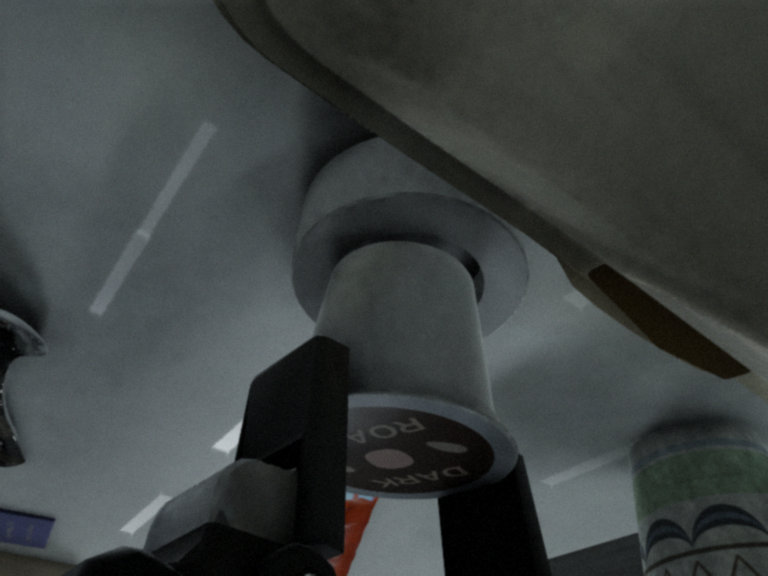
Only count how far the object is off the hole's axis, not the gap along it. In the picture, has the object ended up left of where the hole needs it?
Yes
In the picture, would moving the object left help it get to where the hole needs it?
No
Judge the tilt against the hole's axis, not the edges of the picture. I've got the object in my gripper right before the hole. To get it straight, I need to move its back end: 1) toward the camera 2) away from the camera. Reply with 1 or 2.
1
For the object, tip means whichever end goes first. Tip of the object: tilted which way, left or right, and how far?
2° to the right
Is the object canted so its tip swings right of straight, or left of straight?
Right
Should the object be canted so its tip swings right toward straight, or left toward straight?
Left
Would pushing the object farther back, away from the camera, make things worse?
No
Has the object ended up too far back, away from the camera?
No
